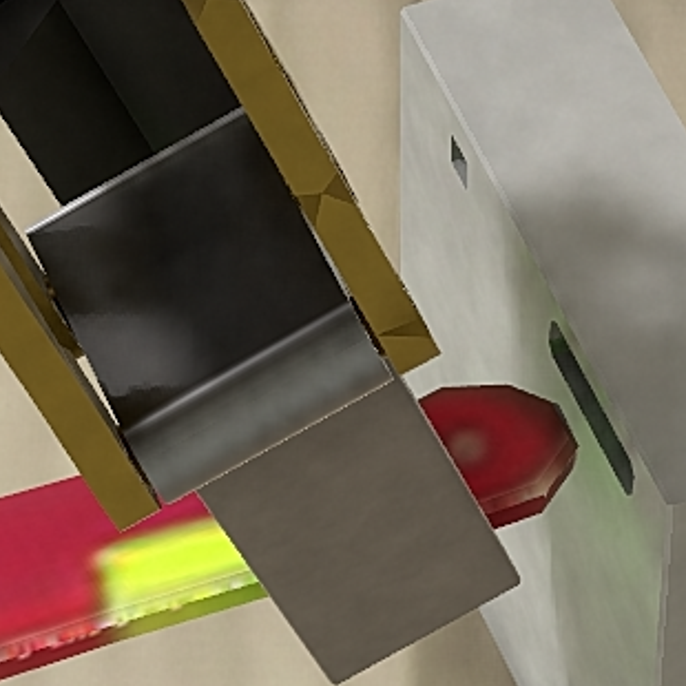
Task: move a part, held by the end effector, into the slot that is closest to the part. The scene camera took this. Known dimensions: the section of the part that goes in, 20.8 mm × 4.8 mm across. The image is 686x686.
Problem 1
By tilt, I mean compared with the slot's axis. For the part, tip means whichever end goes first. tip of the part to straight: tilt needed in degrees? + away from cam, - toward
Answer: -3°
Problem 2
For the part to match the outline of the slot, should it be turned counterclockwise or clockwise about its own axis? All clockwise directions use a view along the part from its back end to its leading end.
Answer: Clockwise
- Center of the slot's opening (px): [590, 407]
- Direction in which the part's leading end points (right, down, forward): [0.93, -0.26, 0.24]
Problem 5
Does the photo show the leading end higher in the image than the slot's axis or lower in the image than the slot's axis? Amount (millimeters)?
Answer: Lower, 1.5 mm
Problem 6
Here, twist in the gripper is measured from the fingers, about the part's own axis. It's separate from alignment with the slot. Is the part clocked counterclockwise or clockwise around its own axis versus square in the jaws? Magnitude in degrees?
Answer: Counterclockwise, 10 degrees
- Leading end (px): [569, 430]
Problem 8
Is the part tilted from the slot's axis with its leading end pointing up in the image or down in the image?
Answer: Down
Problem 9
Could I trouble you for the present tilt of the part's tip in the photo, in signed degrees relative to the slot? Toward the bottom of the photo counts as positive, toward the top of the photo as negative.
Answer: +2°
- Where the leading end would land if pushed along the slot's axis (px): [598, 420]
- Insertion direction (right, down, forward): [0.94, -0.30, 0.19]
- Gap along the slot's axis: 3.4 mm
